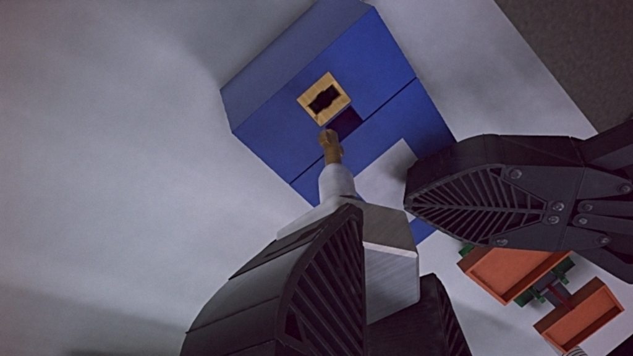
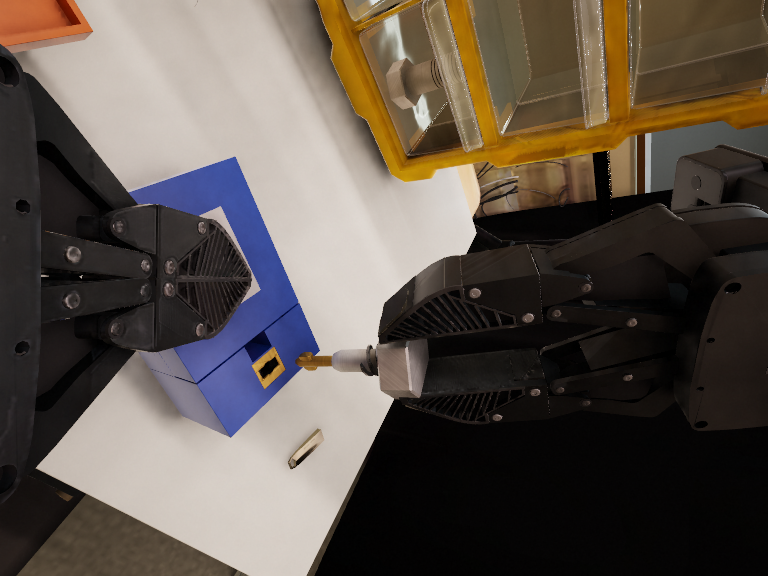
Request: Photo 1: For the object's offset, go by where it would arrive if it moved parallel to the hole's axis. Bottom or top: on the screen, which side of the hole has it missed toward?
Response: bottom
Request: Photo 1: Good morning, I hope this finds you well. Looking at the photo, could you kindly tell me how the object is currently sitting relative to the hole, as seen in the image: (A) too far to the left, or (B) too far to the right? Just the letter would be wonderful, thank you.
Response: A
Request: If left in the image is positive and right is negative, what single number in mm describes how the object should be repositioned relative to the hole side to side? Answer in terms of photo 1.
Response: -4 mm
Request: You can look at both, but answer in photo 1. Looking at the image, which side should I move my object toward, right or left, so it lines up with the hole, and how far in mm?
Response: Right, 4 mm
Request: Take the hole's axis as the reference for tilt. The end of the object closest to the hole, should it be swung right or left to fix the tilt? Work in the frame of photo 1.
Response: It should be swung left.
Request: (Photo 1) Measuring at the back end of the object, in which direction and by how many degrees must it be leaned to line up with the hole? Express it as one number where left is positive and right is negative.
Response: -13.6°
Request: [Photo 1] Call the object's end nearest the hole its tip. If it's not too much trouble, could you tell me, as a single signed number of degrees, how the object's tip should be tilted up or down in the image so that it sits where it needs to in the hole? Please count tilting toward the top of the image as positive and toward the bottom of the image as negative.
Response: -8.2°
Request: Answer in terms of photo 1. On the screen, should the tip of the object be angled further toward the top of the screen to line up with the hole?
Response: No
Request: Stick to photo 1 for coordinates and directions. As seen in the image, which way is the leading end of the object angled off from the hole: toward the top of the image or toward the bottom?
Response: top
